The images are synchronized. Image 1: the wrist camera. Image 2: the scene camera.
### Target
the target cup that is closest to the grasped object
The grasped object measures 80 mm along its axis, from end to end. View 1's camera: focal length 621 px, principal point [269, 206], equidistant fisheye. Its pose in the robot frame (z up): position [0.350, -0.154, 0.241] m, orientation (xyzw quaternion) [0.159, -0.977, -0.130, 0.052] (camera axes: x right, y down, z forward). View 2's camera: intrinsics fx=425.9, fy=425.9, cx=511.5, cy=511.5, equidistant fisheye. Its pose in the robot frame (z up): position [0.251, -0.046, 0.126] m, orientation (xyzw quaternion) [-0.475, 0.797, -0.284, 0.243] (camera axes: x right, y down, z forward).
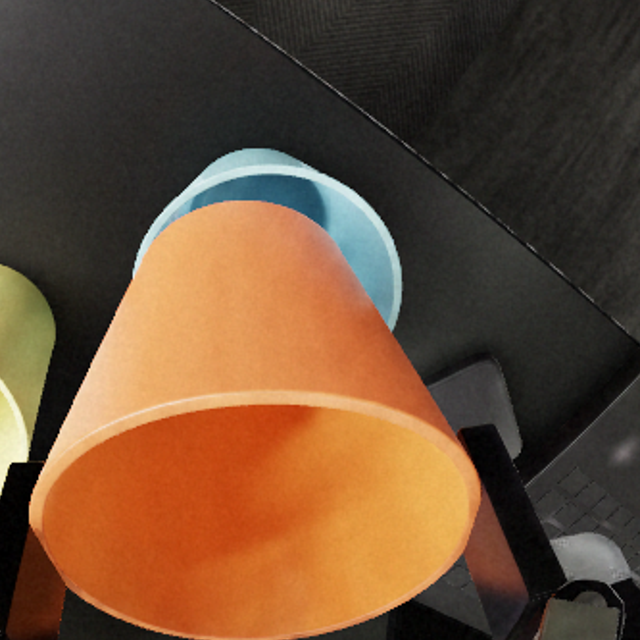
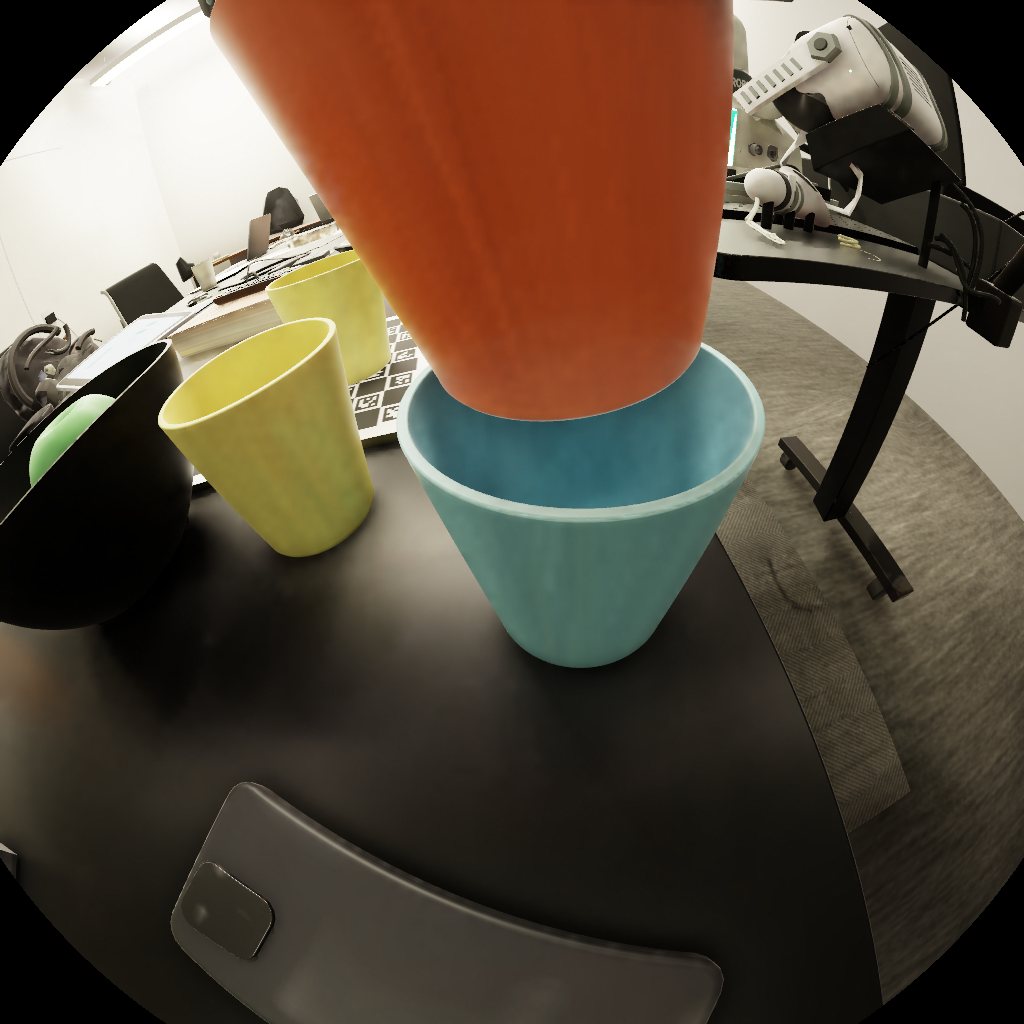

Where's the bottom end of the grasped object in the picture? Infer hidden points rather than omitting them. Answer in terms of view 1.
[243, 294]
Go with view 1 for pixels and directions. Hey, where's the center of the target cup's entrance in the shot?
[268, 299]
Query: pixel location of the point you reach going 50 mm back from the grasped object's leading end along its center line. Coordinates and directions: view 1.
[250, 429]
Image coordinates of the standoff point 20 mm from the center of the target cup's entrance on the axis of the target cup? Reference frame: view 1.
[273, 332]
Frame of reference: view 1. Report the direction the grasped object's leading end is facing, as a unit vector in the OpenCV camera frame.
[-0.07, -0.44, 0.90]
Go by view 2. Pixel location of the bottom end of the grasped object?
[566, 336]
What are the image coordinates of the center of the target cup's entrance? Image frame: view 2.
[580, 381]
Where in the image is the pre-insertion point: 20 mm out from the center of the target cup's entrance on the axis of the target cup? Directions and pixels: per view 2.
[576, 290]
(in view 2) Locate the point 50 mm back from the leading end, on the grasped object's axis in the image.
[511, 105]
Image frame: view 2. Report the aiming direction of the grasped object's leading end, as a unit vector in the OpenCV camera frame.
[0.24, 0.57, 0.79]
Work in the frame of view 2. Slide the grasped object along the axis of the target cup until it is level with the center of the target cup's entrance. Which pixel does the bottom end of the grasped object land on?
[567, 363]
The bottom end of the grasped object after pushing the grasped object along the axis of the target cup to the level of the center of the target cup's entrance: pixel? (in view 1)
[242, 284]
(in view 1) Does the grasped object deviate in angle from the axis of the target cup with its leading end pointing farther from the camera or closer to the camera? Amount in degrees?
closer, 10°
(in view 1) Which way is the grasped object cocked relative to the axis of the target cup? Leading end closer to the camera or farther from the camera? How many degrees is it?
closer, 10°
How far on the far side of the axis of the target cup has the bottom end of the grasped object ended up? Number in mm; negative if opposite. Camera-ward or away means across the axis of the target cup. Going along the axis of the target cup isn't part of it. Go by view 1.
-5.4
